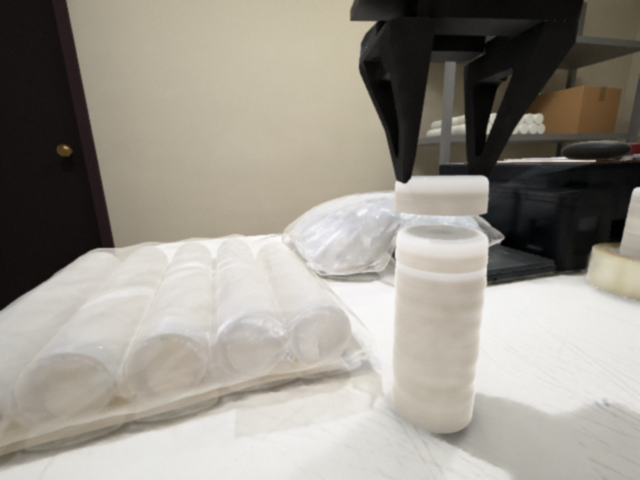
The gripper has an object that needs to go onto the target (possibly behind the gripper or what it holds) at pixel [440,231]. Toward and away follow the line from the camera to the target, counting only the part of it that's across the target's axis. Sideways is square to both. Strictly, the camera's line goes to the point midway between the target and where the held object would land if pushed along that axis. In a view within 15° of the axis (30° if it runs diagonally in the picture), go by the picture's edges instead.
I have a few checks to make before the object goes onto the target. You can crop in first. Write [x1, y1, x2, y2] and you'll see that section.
[350, 130, 520, 300]
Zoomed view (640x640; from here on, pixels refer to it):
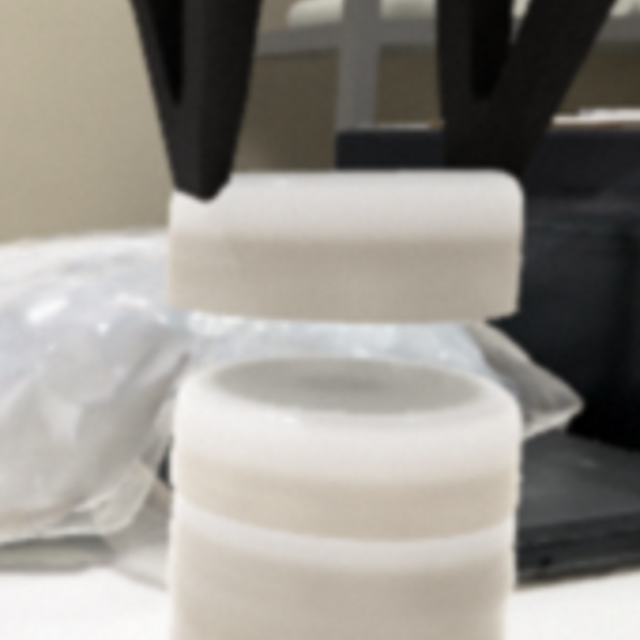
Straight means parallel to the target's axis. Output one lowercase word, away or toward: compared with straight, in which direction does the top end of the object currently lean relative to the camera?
away
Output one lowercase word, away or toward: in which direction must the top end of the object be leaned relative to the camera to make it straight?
toward
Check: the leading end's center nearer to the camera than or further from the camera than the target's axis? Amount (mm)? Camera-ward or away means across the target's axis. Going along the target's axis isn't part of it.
Can't tell exactly from this view: probably between 3.0 mm nearer and 10.0 mm further. I'd look again from closer, or from another side.
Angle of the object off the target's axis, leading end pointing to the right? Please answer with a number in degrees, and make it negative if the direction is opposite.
0
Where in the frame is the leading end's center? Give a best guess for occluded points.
(332, 302)
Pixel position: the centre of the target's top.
(342, 382)
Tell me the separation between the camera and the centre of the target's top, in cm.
20.6 cm
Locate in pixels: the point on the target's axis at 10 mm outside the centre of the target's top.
(346, 321)
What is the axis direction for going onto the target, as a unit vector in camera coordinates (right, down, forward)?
[0.03, 0.97, 0.24]
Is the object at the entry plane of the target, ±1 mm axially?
No
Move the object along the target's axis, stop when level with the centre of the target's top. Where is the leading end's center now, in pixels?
(327, 376)
